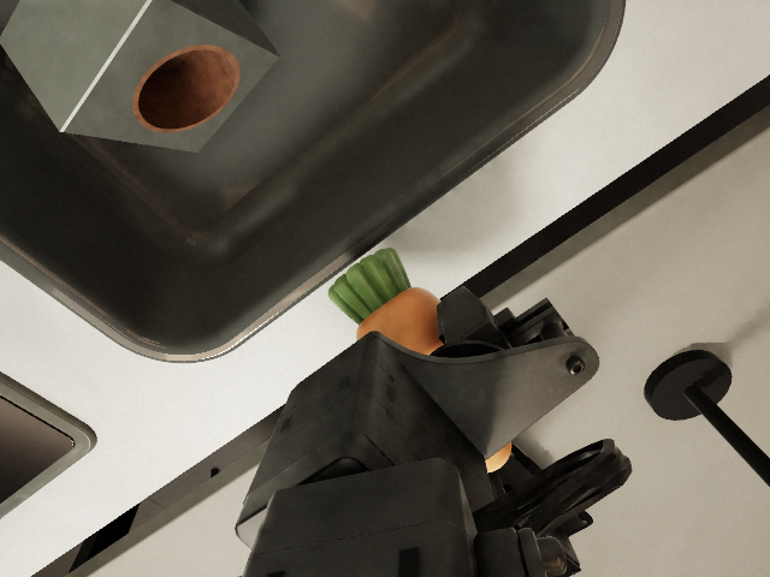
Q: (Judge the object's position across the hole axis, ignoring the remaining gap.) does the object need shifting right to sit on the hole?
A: no
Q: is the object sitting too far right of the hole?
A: yes
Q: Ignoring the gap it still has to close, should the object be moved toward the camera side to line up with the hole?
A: Yes
